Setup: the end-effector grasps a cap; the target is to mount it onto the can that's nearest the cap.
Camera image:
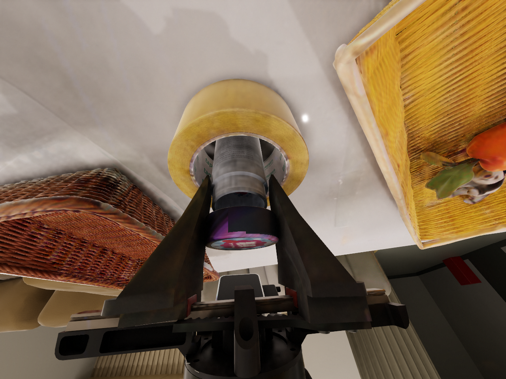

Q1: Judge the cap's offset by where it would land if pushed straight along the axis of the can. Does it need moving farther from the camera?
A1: No.

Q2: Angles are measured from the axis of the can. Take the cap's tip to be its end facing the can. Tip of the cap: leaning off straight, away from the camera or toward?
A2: Toward

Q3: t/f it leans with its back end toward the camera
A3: false
